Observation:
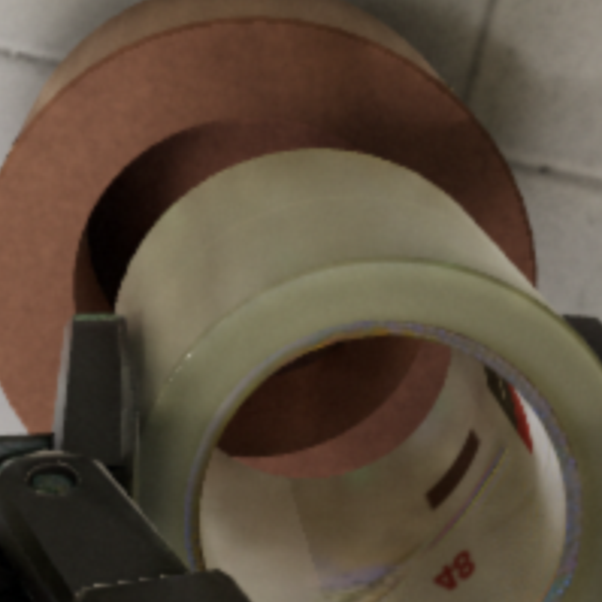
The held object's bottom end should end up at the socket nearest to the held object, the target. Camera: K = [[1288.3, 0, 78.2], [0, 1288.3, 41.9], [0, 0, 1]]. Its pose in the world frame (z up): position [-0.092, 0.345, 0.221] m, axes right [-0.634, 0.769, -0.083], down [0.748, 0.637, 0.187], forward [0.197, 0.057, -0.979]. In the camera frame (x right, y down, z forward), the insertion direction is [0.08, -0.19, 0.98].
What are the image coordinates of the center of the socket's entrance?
(251, 292)
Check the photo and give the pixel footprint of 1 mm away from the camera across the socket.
5.9
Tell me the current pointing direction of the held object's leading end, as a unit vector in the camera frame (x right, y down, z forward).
[0.02, -0.14, 0.99]
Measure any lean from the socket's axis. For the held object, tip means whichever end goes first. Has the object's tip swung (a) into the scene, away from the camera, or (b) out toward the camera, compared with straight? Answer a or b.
a
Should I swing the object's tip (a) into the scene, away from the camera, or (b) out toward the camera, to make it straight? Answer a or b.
b
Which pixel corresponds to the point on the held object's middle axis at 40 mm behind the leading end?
(367, 481)
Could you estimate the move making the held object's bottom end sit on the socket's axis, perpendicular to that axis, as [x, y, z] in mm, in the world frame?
[6.1, -4.3, 0.0]
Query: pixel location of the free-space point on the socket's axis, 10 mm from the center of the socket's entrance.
(254, 316)
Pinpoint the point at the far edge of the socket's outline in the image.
(281, 456)
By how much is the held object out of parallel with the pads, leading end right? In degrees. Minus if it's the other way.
0
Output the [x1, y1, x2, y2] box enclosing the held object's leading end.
[111, 148, 510, 532]
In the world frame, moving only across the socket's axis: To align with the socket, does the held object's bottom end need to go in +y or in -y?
-y
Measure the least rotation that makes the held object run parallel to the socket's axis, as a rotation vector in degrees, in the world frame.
[1, 4, 0]
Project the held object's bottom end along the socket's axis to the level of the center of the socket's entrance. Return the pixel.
(297, 281)
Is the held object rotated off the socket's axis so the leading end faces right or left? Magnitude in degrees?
Left, 4°
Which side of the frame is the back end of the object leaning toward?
Right
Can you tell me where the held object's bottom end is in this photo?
(311, 344)
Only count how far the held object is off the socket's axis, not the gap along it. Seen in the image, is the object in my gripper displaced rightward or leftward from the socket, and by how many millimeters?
Rightward, 7 mm
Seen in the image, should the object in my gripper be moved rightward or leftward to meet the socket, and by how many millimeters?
Leftward, 7 mm
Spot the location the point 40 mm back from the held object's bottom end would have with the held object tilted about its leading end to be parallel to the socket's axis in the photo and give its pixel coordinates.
(345, 495)
